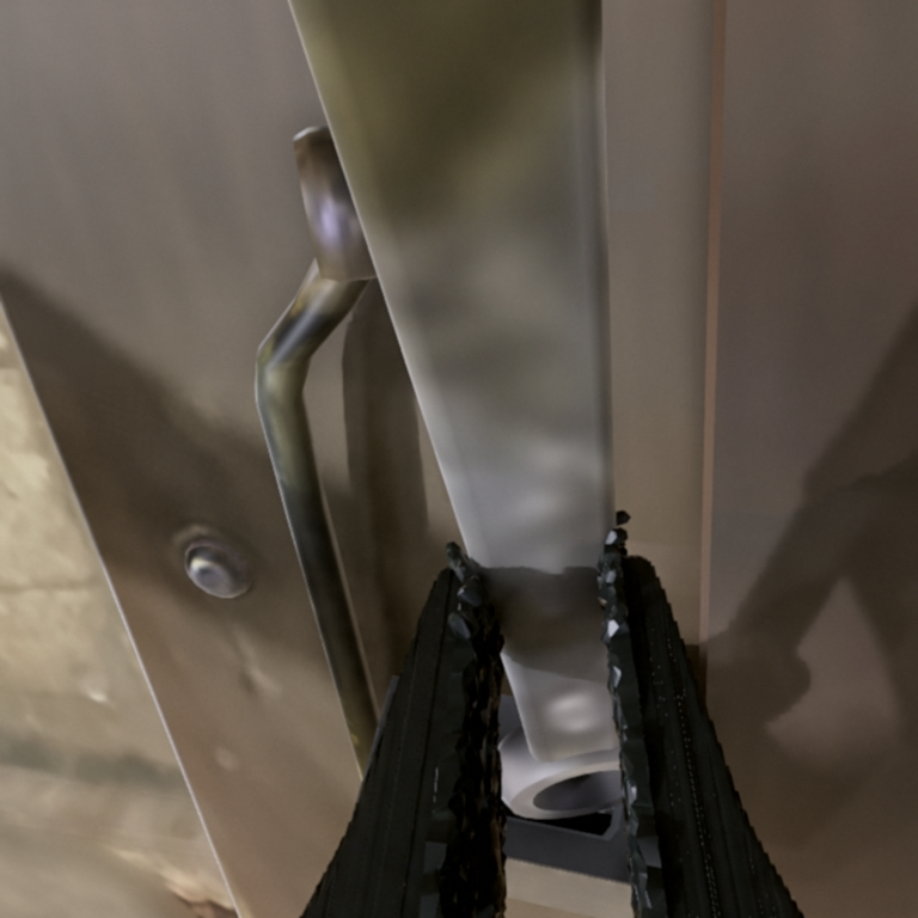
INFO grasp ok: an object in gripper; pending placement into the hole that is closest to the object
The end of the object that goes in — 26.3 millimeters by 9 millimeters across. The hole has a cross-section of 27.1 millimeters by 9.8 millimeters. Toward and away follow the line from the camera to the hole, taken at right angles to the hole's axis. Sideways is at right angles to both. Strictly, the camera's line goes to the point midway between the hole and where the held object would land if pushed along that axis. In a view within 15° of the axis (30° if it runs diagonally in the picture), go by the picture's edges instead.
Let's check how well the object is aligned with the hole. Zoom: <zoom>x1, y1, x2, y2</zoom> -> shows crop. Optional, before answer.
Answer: <zoom>350, 478, 790, 918</zoom>
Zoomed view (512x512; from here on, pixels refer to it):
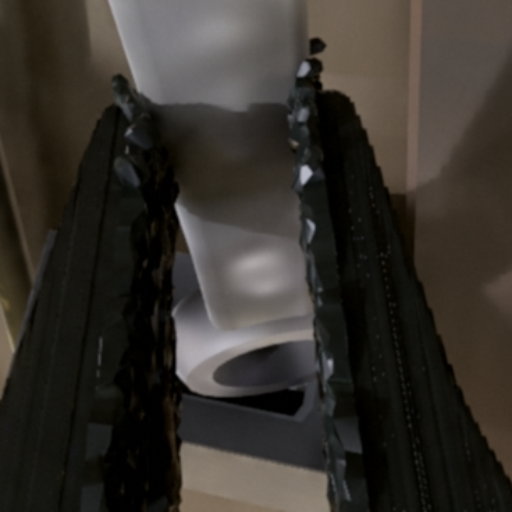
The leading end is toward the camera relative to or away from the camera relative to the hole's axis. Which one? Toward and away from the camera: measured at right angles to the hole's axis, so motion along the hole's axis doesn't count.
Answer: Toward
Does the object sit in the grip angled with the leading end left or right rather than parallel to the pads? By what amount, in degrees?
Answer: 0°
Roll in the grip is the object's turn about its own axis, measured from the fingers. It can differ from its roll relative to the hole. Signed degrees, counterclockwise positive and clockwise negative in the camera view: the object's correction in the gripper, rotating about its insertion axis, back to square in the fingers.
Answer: -11°
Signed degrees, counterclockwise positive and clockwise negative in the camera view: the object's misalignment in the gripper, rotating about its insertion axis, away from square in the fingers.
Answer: 11°
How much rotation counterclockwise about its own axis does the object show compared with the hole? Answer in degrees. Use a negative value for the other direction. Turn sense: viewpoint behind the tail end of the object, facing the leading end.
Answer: 24
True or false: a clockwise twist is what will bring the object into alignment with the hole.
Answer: True
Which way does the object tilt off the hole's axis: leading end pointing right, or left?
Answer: Left
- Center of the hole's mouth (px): [214, 364]
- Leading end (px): [273, 360]
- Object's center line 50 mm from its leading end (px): [248, 225]
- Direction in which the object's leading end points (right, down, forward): [0.15, 0.55, 0.82]
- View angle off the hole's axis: 17°
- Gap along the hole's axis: 1.8 mm
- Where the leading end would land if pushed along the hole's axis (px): [275, 364]
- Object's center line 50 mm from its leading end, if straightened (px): [222, 235]
